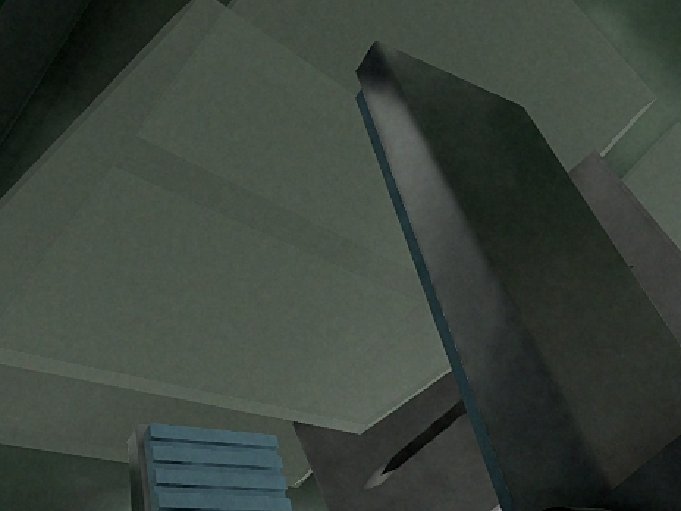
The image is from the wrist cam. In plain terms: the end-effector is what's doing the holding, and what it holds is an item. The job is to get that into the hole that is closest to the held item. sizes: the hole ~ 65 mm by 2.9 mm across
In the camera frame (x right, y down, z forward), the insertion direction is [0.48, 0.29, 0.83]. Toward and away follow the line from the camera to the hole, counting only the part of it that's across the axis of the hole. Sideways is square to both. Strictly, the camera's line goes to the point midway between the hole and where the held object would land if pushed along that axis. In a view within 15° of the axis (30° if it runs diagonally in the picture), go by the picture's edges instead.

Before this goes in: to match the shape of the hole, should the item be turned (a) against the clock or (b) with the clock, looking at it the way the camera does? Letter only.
a
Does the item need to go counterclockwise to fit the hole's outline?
Yes
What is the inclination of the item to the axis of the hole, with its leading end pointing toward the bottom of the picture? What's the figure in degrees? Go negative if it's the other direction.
-5.5
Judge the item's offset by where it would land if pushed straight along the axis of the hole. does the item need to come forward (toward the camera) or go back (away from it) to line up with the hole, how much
back, 2 mm
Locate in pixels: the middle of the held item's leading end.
(473, 354)
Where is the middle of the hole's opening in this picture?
(490, 383)
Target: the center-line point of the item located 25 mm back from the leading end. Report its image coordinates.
(394, 324)
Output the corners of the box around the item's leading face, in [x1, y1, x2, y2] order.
[363, 265, 598, 433]
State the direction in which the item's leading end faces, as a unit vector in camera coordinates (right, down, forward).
[0.52, 0.20, 0.83]
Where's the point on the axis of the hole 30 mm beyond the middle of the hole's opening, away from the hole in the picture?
(407, 339)
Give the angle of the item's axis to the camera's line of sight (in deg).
36.4
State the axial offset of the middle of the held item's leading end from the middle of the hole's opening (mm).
12
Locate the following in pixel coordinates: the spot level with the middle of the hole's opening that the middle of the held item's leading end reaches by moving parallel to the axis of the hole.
(503, 372)
